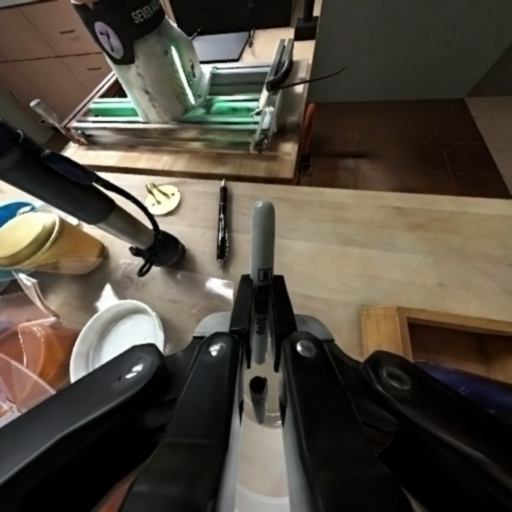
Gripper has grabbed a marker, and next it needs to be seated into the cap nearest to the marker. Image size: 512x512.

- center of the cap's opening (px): (257, 384)
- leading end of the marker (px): (259, 364)
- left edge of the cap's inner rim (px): (250, 385)
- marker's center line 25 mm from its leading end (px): (260, 337)
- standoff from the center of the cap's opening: 26.6 mm
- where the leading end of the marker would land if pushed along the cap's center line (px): (261, 387)
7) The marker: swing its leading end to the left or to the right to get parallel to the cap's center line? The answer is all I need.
right
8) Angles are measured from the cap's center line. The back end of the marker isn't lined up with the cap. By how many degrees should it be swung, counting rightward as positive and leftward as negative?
-4°
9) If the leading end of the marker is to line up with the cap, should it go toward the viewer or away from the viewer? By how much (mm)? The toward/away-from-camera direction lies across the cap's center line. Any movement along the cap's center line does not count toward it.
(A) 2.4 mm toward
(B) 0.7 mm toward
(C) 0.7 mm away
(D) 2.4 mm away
D
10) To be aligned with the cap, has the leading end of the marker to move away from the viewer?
yes
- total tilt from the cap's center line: 4°
